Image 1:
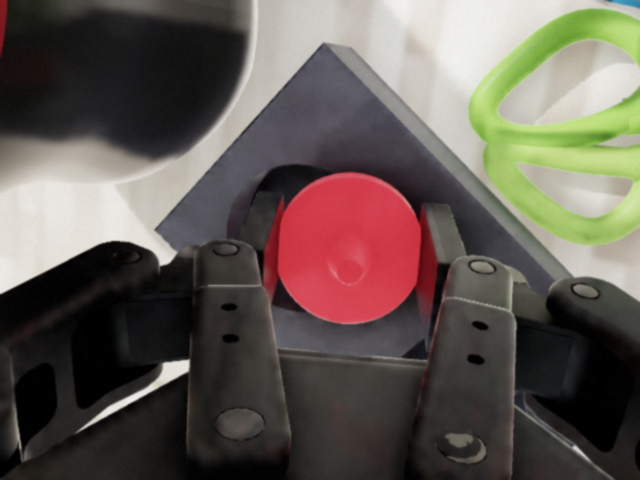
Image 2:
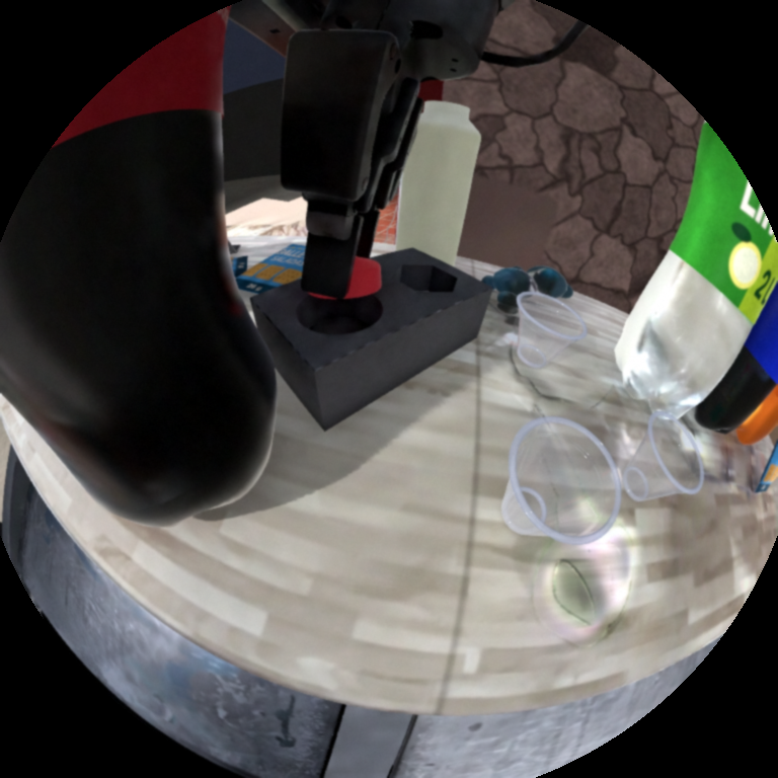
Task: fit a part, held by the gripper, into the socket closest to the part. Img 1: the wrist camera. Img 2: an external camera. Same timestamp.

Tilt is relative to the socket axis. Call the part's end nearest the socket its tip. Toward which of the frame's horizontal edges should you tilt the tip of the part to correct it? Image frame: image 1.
Toward the top edge
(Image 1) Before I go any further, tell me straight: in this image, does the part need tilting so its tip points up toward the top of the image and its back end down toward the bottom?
Yes
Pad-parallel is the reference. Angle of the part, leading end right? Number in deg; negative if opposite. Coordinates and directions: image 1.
0
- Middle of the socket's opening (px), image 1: [298, 240]
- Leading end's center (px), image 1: [348, 244]
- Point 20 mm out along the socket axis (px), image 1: [279, 259]
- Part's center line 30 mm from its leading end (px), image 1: [349, 269]
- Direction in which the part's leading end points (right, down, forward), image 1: [0.04, -0.18, 0.98]
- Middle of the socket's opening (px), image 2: [339, 307]
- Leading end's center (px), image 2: [344, 286]
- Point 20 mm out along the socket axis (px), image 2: [338, 271]
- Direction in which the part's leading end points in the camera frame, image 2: [-0.02, 0.79, 0.61]
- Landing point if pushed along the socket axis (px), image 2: [344, 293]
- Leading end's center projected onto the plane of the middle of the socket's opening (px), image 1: [351, 241]
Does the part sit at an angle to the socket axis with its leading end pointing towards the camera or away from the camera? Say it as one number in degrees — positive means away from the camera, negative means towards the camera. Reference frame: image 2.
-11
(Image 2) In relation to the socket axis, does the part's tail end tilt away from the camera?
Yes
